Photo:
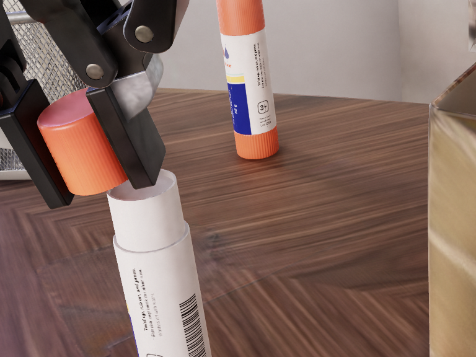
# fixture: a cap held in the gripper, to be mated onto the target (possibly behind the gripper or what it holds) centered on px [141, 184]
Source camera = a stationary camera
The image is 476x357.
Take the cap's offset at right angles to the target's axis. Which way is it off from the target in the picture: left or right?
Left
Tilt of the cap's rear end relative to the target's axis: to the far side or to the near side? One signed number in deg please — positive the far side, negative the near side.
-1.7
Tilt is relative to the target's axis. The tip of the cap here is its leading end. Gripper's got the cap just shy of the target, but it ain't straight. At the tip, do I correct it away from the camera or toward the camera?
Toward
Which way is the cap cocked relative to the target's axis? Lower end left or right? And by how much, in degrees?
Right, 11.5°
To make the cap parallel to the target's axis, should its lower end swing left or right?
Left
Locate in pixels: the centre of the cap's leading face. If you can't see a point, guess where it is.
(106, 172)
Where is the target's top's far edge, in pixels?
(137, 169)
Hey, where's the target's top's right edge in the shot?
(176, 176)
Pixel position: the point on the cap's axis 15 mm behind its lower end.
(88, 133)
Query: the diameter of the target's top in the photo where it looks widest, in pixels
71 px
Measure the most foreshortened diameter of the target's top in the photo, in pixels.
30 px
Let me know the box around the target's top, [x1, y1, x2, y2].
[106, 168, 176, 201]
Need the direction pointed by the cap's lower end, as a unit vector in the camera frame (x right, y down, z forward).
[0.31, 0.82, 0.48]
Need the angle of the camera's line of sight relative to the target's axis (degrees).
64.7°
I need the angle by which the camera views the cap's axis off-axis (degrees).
65.1°
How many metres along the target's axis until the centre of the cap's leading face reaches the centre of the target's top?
0.0075 m
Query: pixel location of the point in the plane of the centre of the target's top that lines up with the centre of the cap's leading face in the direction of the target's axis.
(110, 192)
